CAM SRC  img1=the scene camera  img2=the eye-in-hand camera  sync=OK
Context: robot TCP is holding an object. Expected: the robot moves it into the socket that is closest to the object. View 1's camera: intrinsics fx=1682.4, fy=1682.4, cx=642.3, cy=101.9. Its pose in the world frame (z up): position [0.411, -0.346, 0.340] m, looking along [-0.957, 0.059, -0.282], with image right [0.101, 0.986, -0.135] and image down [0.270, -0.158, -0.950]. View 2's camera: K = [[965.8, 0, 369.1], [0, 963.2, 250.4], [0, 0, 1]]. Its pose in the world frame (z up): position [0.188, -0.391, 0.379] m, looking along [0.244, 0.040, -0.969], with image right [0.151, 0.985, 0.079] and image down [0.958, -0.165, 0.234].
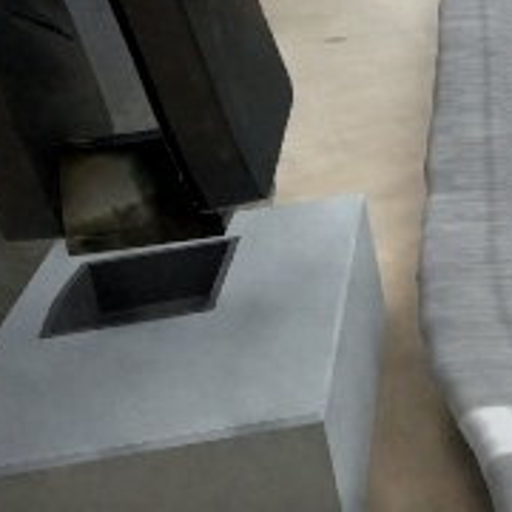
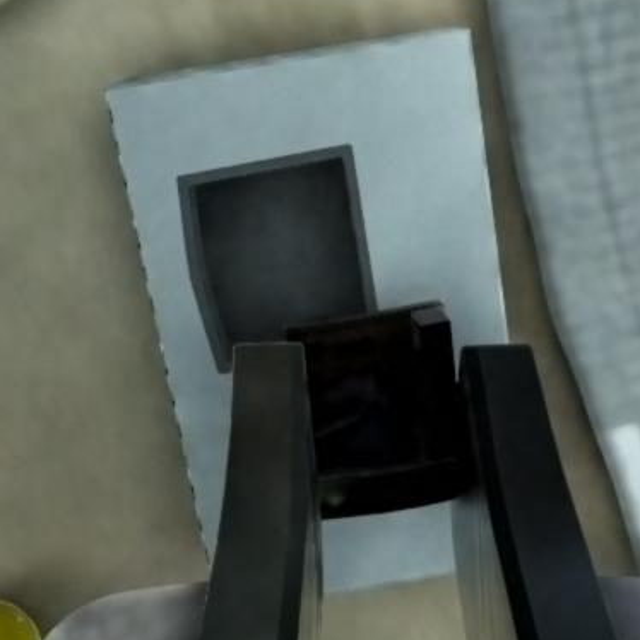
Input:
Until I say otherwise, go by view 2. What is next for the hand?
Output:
Shift the object 8.6 mm left and 13.2 mm toward the camera. Then push it straight in.

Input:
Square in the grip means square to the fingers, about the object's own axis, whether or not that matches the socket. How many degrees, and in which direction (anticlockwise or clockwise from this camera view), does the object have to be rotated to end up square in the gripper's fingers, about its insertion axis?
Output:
6°, clockwise

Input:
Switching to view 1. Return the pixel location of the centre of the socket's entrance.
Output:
[141, 285]

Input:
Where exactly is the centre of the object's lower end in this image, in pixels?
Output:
[163, 215]

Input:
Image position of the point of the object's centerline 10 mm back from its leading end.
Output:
[145, 130]

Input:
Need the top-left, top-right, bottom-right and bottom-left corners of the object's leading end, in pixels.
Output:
[107, 195], [255, 175], [225, 237], [60, 259]

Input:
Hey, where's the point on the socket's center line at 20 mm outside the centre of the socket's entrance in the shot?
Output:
[104, 129]

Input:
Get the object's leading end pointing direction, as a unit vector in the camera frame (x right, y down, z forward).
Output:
[0.12, 0.95, 0.28]

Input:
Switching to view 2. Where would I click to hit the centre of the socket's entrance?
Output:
[279, 262]

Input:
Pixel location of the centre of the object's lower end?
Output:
[371, 401]

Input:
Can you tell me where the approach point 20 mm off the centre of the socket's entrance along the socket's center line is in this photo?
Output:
[276, 313]

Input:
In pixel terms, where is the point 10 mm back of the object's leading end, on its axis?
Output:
[381, 439]

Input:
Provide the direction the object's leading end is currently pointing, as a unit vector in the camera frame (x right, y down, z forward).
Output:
[-0.10, -0.23, 0.97]

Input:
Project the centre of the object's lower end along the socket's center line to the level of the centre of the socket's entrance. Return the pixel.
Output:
[362, 360]

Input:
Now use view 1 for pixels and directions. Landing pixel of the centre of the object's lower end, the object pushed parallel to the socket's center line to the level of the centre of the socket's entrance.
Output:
[187, 319]
